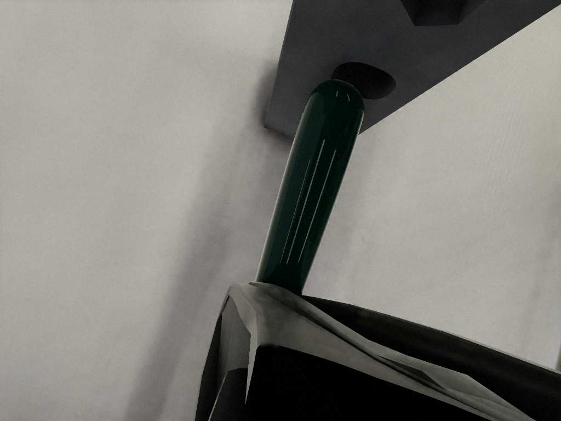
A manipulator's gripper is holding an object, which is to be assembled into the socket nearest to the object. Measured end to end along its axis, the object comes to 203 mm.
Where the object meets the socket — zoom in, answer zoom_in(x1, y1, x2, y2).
zoom_in(180, 10, 480, 310)
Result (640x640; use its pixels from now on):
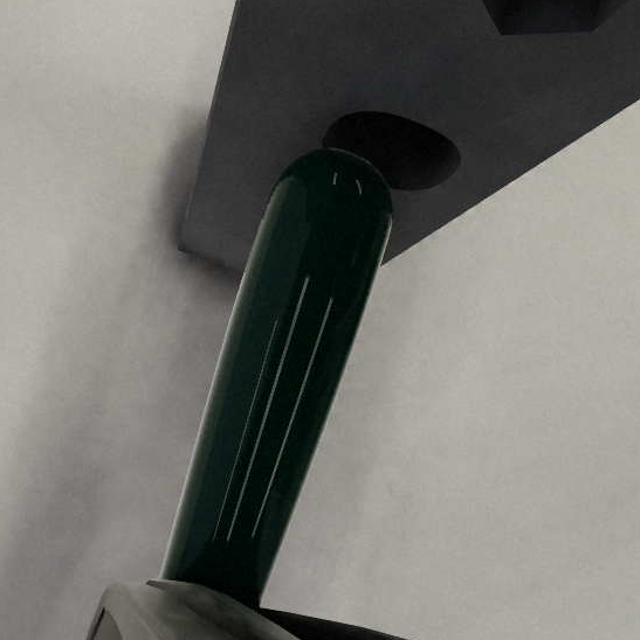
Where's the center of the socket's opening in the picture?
[389, 154]
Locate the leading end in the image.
[346, 158]
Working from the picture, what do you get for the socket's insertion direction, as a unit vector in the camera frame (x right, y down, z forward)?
[0.27, -0.96, 0.04]
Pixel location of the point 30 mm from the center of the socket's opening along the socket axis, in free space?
[327, 383]
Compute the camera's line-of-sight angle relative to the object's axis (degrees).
61
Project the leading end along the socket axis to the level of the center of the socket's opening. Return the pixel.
[352, 137]
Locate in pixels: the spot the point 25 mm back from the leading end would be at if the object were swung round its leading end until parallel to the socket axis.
[293, 353]
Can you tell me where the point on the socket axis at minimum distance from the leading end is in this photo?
[383, 175]
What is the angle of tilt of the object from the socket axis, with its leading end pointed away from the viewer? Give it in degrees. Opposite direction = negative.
-3
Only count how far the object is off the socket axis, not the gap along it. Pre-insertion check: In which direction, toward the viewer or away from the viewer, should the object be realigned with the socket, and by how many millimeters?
Away from the viewer, 2.0 mm
